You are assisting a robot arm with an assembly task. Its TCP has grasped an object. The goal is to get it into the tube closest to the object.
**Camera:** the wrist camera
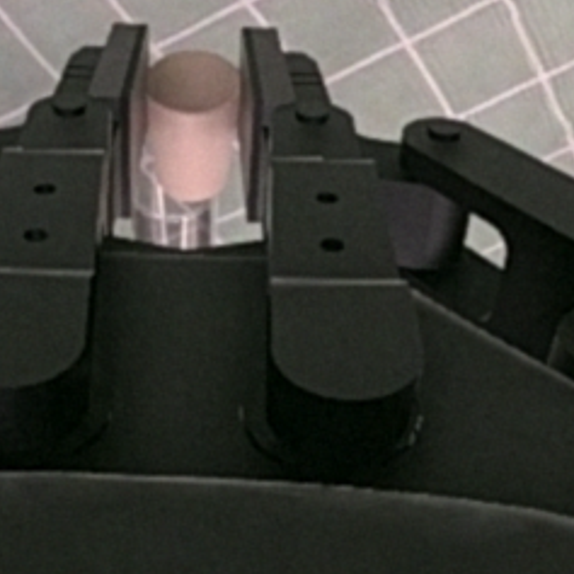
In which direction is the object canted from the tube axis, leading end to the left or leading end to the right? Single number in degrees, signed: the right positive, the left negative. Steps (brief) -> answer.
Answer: Leading end at (191, 175)
20 mm back along its center line: (192, 108)
If it were straight, that would be at (191, 108)
The difference has a component of 1.5 px to the right
At about 5.09 px/mm, that's 1.5 / 5.09 = 0.3 mm
Its tail end leans asin(0.3 / 20) = 1° that way, so its leading end points to the left
So: -1
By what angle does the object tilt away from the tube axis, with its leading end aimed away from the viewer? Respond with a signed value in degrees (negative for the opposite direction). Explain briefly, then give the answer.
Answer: Leading end at (191, 175)
20 mm back along its center line: (192, 108)
If it were straight, that would be at (191, 108)
The difference has a component of 0.1 px toward the viewer
At about 3.47 px/mm, that's 0.1 / 3.47 = 0.0 mm
Its tail end leans asin(0.0 / 20) = 0° that way
So: 0
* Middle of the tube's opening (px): (171, 183)
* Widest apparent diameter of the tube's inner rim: 81 px
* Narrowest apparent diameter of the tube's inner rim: 60 px
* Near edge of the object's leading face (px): (192, 203)
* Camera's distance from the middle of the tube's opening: 17.9 cm
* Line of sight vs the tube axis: 41 degrees
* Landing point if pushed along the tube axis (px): (191, 177)
